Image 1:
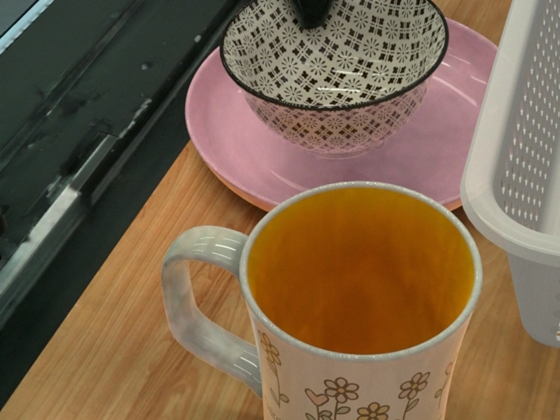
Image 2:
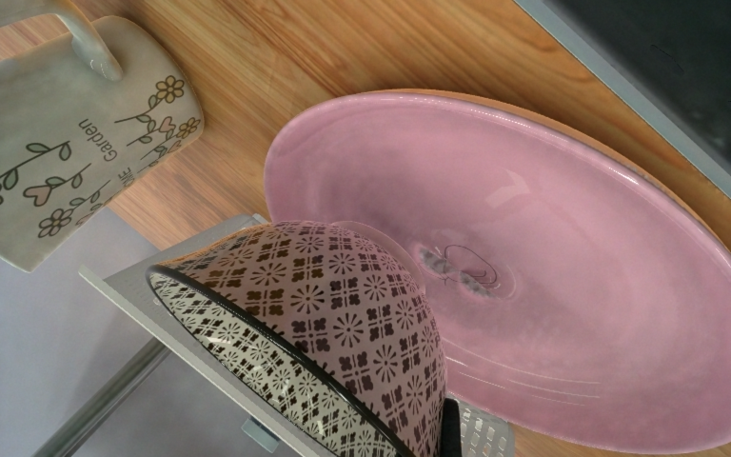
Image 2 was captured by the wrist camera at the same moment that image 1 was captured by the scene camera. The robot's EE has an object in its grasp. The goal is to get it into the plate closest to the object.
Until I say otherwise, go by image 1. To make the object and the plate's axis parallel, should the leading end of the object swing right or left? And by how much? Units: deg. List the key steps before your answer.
Leading end at (339, 129)
50 mm back along its center line: (334, 54)
If it were straight, that would be at (339, 54)
The difference has a component of 5.4 px left
At about 1.94 px/mm, that's 5.4 / 1.94 = 2.8 mm
Its back end leans asin(2.8 / 50) = 3° that way, so its leading end points right
Final answer: 3° left
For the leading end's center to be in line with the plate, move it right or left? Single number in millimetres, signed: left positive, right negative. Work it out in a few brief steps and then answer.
Leading end at (339, 129), plate at (356, 96)
Gap along the axis ≈ 3.7 mm
Pushed straight in, it lands at (339, 134)
Its miss has a component of 16.2 px left
Scale that way ≈ 1.76 px/mm
Offset = 16.2 / 1.76 = 9.2 mm
Final answer: -9.2
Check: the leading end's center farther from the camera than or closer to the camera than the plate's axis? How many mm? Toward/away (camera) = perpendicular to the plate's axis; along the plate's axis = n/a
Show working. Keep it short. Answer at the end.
Image 1: leading end at (339, 129), plate at (356, 96)
Image 2: leading end at (372, 265), plate at (438, 309)
Let g be the gap along the axis, d the offset away from image 1's camera, and s the offset to the right in image 1
s ≈ -9.2 mm
In image 1 it looks -18.0 mm out along the axis: 0.79 g + 0.62 d + 0.01 s = -18.0
In image 2 it looks -33.2 mm across the axis (right is positive): 1.0 d - 0.06 s = -33.2
Solving: g = 3.8 mm, d = -33.8 mm
Final answer: 33.8 mm closer
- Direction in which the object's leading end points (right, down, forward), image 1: [0.10, 0.71, 0.70]
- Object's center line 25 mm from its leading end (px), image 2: (339, 309)
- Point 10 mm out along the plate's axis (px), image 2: (428, 327)
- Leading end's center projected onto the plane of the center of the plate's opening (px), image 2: (376, 259)
